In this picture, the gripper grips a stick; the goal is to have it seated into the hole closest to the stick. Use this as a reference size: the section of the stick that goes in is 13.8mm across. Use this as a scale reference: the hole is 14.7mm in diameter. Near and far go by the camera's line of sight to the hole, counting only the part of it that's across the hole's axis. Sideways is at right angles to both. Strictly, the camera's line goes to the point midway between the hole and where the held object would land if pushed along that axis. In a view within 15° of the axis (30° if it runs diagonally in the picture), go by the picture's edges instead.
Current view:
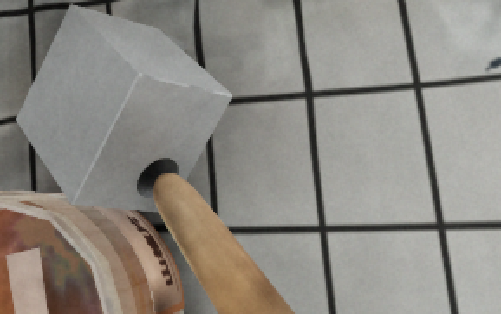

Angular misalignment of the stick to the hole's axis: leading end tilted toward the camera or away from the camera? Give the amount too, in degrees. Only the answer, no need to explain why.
away, 10.5°
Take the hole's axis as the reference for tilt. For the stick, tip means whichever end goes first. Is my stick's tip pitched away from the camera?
Yes.
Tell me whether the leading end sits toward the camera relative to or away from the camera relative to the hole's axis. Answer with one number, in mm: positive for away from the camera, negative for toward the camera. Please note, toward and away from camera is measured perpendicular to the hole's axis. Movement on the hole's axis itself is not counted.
-1
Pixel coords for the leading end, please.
[164, 182]
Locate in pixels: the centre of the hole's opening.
[157, 178]
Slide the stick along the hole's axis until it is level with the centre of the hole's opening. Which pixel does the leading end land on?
[158, 175]
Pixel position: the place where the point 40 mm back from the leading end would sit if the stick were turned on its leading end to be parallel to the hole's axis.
[243, 276]
